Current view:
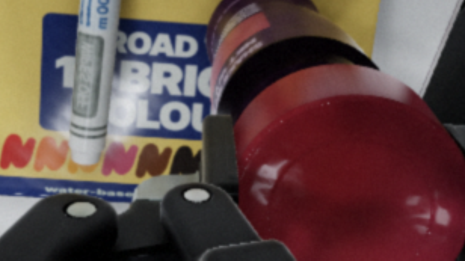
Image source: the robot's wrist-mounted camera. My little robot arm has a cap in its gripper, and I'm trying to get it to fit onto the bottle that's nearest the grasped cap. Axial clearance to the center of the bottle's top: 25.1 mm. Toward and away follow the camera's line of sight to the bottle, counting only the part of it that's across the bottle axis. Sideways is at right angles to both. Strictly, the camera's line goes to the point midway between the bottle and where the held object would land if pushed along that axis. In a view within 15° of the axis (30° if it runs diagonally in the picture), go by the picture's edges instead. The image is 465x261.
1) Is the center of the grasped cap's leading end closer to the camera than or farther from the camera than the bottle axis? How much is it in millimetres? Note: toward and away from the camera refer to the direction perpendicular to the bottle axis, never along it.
3.1 mm closer

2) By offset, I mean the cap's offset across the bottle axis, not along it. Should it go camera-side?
No.
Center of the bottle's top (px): (313,139)
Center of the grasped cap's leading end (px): (334,168)
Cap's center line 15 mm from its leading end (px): (345,200)
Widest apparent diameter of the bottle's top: 161 px
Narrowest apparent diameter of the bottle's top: 147 px
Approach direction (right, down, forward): [-0.03, -0.26, 0.97]
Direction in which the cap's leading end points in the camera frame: [0.03, -0.27, 0.96]
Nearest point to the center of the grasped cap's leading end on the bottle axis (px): (334,181)
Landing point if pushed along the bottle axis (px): (313,127)
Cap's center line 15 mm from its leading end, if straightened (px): (349,199)
